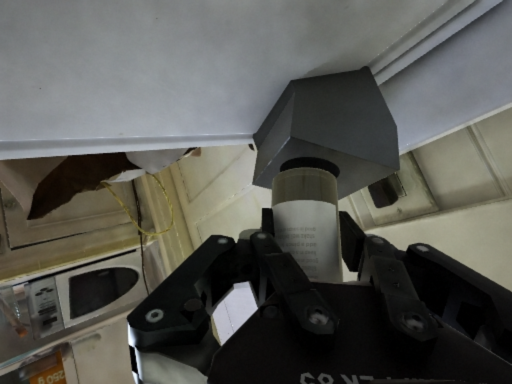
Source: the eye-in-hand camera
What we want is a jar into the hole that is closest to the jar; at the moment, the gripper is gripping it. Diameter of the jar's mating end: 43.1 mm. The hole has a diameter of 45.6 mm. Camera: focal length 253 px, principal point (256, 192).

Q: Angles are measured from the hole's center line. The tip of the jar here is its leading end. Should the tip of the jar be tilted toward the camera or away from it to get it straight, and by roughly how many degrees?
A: Away from the camera, 2°
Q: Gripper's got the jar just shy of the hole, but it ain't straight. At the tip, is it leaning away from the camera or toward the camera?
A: Toward
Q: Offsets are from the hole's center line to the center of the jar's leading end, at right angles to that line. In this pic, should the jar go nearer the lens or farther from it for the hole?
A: Farther
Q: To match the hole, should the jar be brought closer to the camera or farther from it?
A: Farther
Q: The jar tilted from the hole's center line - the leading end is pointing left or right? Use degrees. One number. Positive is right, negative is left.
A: -5
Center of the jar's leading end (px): (303, 179)
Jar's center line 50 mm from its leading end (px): (304, 253)
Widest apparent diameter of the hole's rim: 60 px
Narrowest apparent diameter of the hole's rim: 27 px
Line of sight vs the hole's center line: 63°
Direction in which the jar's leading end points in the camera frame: [0.05, -0.94, 0.35]
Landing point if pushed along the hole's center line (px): (305, 159)
